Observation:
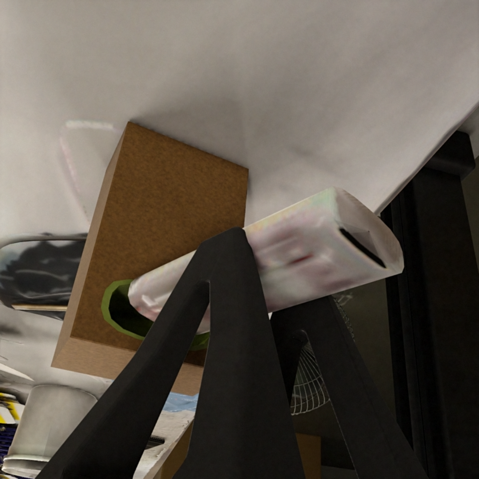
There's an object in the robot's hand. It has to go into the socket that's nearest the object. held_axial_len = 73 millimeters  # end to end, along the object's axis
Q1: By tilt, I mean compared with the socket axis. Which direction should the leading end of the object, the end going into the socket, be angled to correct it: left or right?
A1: right

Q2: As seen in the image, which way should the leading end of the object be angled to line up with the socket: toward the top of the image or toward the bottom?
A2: bottom
